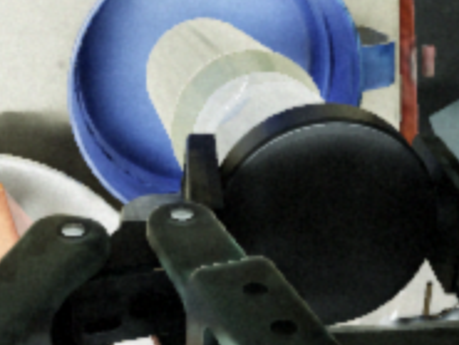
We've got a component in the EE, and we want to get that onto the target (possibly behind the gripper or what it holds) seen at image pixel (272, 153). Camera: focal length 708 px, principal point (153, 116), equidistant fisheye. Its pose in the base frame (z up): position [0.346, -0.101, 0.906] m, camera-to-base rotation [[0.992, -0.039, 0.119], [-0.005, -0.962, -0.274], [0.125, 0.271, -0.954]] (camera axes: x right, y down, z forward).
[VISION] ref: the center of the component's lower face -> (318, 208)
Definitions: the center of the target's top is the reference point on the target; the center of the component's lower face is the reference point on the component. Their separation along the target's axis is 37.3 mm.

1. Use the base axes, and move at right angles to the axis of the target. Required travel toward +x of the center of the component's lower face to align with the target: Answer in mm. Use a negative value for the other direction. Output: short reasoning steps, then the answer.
Move to the right ≈ -0.1 mm, along [1.00, 0.00, 0.00]
Move toward the bottom of the picture ≈ -0.4 mm, along [0.00, -1.00, 0.00]
x: -0.1 × 1.0 + -0.4 × 0.0 = -0.1 mm
Final answer: -0.1
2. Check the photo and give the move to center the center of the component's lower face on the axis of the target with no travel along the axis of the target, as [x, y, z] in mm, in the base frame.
[-0.1, 0.4, 0.0]
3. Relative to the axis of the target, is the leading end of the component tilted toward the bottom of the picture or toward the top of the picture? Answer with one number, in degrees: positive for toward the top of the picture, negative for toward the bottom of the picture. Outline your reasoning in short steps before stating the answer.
Leading end at (318, 208)
10 mm back along its center line: (326, 228)
If it were straight, that would be at (334, 226)
The difference has a component of 1.5 px toward the bottom of the picture
At about 4.3 px/mm, that's 1.5 / 4.3 = 0.3 mm
Its rear end leans asin(0.3 / 10) = 2° that way, so its leading end points toward the top of the picture
Final answer: 2
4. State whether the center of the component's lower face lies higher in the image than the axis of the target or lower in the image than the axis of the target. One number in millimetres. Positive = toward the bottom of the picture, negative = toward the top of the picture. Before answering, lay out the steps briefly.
Leading end at (318, 208), target at (272, 153)
Gap along the axis ≈ 37.3 mm
Pushed straight on, it lands at (272, 155)
Its miss has a component of 1.5 px toward the bottom of the picture
Scale that way ≈ 3.48 px/mm
Offset = 1.5 / 3.48 = 0.4 mm
Final answer: 0.4
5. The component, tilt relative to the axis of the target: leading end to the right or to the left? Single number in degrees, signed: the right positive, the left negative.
9
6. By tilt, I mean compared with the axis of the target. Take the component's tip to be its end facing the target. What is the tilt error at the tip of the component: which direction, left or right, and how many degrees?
Right, 9°
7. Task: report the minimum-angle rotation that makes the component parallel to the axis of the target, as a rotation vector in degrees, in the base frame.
[-2, 9, 0]
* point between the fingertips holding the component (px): (309, 166)
